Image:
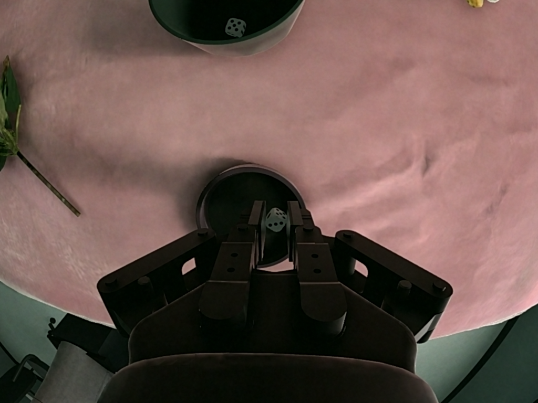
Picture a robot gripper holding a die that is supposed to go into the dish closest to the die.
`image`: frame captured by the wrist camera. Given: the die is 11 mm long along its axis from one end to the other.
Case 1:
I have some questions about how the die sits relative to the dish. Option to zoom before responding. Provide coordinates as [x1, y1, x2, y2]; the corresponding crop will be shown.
[160, 30, 440, 310]
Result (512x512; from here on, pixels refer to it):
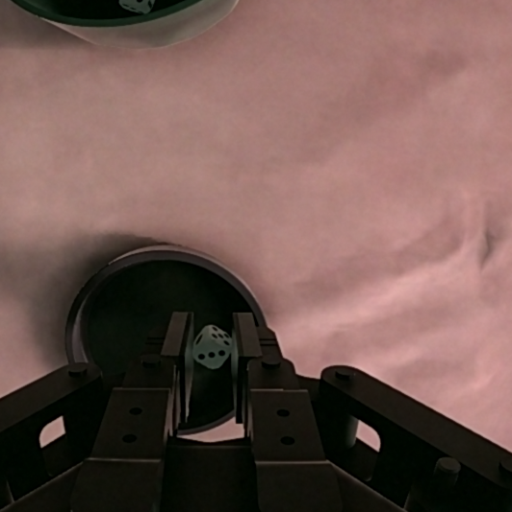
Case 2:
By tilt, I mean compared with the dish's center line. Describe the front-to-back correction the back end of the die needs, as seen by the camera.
Leaning toward the camera
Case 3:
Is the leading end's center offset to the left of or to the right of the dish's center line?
Right
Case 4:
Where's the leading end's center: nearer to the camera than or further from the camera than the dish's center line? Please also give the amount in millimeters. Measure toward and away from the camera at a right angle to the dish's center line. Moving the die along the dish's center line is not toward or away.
15.0 mm nearer
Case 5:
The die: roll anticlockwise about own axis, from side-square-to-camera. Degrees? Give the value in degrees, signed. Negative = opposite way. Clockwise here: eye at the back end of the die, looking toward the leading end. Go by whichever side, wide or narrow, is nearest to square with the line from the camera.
-30.6
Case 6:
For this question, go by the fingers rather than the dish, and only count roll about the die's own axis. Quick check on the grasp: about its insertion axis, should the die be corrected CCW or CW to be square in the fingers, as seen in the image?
CCW
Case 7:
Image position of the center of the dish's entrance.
x=165, y=352
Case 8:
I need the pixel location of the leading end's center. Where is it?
x=212, y=339
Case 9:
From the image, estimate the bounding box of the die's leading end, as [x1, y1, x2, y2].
[191, 321, 233, 357]
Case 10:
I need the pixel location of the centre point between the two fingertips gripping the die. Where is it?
x=212, y=346
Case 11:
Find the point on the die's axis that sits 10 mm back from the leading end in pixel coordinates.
x=211, y=353
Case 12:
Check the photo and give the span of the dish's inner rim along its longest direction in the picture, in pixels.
189
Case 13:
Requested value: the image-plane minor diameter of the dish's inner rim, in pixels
168
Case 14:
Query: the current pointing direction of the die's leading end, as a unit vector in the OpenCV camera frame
[0.05, -0.44, 0.90]
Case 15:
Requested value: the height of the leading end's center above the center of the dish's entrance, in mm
13.1
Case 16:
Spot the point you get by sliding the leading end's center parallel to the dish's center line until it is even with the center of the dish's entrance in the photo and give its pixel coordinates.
x=213, y=325
